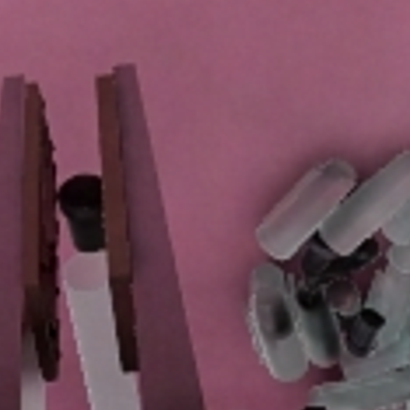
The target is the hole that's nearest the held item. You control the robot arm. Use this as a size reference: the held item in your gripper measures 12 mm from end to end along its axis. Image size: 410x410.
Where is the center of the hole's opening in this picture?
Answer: x=88, y=270
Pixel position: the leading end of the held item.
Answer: x=91, y=237
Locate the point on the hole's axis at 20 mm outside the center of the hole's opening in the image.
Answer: x=73, y=191
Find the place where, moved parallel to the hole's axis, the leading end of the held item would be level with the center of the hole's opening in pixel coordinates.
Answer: x=99, y=279
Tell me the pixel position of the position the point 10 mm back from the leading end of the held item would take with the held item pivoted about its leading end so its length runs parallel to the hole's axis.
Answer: x=83, y=196
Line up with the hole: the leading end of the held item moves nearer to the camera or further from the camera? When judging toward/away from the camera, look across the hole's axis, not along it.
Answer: further
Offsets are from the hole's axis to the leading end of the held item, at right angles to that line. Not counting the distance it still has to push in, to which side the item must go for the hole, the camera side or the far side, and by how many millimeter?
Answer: To the far side, 3 mm.
